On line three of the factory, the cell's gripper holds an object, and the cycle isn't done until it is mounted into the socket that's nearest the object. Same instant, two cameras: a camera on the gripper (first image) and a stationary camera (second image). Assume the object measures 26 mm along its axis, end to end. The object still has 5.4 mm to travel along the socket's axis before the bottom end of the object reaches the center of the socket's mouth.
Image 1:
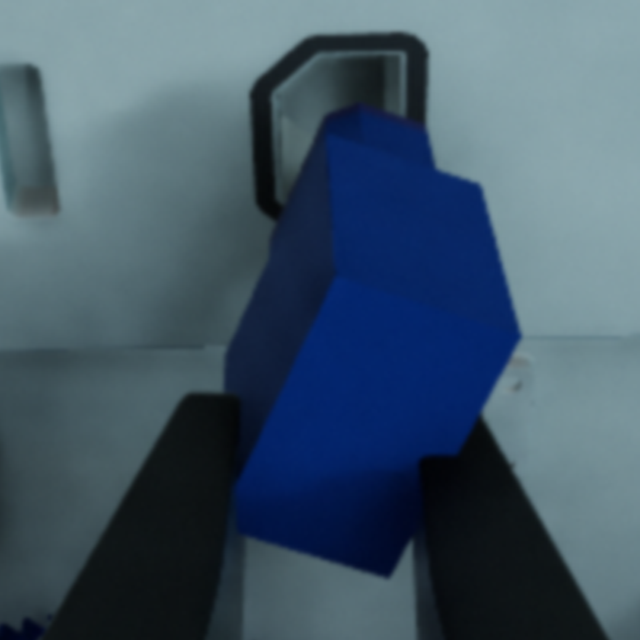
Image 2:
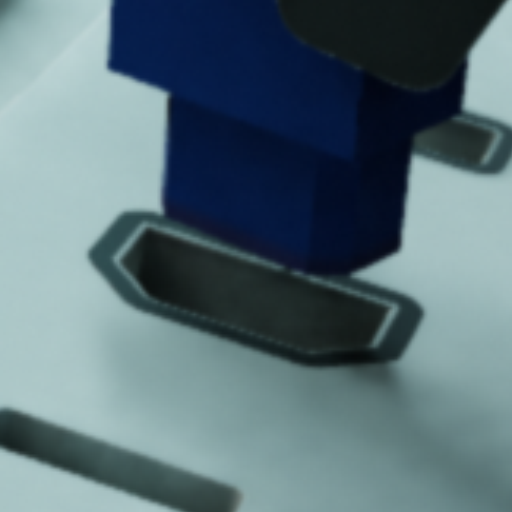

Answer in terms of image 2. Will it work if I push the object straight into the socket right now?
No. Swing the object's back end 8° right, pivoting on its leading end. Then slide it straight in.
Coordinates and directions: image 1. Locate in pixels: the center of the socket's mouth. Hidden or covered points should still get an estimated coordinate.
[339, 146]
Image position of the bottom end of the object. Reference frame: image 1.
[342, 192]
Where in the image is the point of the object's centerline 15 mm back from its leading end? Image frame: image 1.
[353, 315]
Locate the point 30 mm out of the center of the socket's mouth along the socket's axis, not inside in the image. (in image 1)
[366, 453]
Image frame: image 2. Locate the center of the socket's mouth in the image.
[250, 293]
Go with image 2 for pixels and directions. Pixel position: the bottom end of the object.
[269, 228]
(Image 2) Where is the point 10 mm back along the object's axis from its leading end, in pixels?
[281, 94]
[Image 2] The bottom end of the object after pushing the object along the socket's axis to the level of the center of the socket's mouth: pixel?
[252, 294]
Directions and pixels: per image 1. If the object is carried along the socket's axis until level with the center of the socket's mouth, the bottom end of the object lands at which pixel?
[338, 149]
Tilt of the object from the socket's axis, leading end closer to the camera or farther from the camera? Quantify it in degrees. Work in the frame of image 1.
8° farther
